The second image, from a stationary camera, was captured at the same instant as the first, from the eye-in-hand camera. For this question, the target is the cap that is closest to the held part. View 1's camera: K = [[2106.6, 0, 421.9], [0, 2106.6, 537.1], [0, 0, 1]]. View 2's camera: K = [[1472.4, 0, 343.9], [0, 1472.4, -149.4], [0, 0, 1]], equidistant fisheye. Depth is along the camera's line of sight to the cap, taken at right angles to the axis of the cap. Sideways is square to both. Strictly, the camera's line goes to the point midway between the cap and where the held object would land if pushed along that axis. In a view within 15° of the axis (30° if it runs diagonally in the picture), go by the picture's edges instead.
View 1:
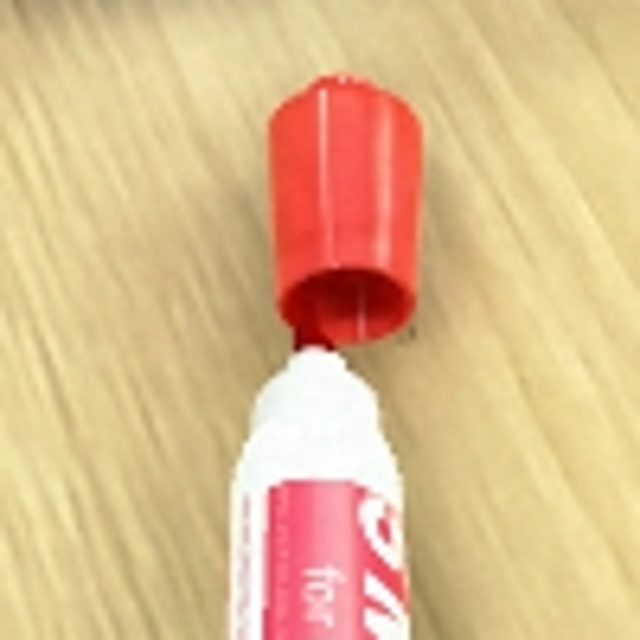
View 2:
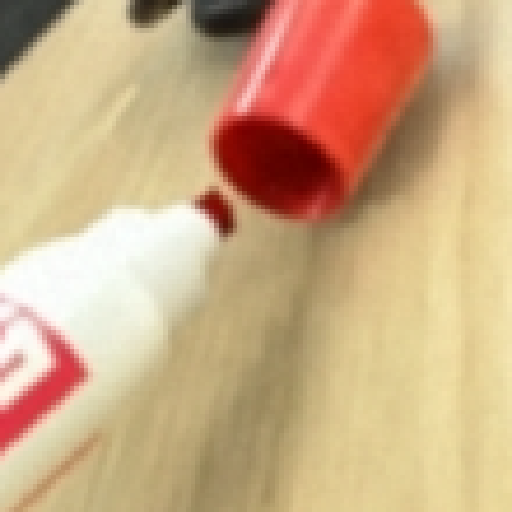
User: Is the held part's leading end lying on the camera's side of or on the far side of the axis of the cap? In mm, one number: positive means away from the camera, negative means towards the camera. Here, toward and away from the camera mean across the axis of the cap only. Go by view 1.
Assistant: -2
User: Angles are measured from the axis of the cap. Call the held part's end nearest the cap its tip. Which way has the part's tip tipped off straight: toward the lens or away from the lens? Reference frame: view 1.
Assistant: Away from the lens, by 16°.
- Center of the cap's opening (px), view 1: [346, 306]
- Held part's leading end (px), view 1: [308, 328]
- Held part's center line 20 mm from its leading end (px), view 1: [309, 458]
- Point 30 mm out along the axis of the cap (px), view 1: [349, 551]
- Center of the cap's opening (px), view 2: [277, 169]
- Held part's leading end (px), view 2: [226, 198]
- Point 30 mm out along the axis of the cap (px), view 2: [146, 401]
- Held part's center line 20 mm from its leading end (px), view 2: [99, 306]
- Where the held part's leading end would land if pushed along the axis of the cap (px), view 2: [242, 171]
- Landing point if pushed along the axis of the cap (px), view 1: [308, 297]
